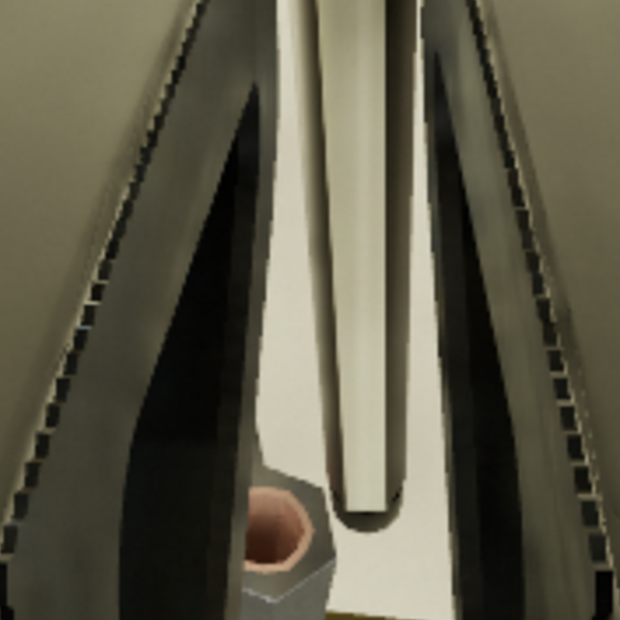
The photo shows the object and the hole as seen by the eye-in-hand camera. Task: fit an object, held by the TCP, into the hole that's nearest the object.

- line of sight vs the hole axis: 26°
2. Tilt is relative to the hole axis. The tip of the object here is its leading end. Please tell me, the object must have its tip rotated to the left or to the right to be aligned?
To the left.
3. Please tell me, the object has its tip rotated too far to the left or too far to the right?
Too far to the right.
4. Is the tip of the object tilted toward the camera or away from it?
away
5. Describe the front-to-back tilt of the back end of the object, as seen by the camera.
Leaning toward the camera
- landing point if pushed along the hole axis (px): (364, 512)
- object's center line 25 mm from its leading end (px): (364, 407)
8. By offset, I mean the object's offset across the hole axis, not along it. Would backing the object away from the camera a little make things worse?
Yes
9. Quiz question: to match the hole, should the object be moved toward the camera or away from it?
Toward it
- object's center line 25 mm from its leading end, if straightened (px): (396, 382)
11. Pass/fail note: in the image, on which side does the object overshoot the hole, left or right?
Right
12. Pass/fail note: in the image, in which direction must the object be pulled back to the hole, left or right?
Left
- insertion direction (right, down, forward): [-0.04, 0.50, 0.87]
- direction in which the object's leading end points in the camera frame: [0.08, 0.40, 0.91]
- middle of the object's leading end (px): (367, 503)
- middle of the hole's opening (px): (264, 529)
